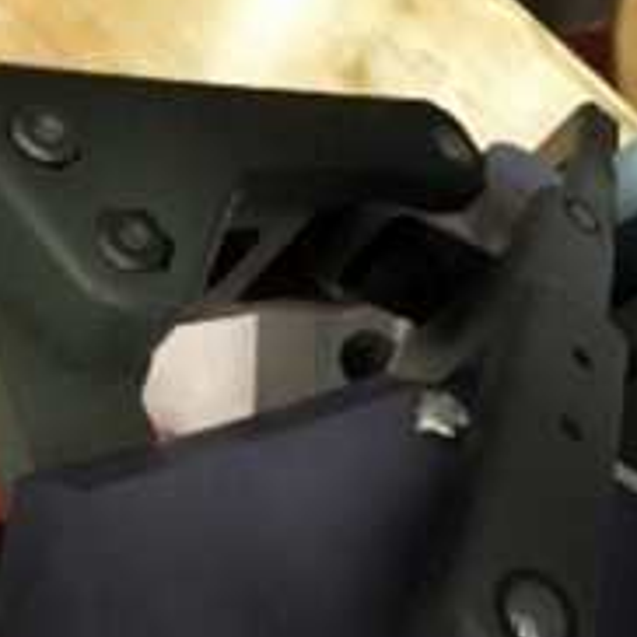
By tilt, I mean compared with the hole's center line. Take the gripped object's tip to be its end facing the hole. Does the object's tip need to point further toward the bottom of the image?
No

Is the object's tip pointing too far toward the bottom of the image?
Yes

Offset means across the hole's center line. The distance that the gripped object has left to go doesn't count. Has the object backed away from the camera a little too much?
No

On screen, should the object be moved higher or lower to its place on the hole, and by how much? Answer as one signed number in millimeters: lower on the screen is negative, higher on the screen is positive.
-1.6 mm

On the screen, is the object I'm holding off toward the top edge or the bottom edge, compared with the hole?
top

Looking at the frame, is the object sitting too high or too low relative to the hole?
Too high
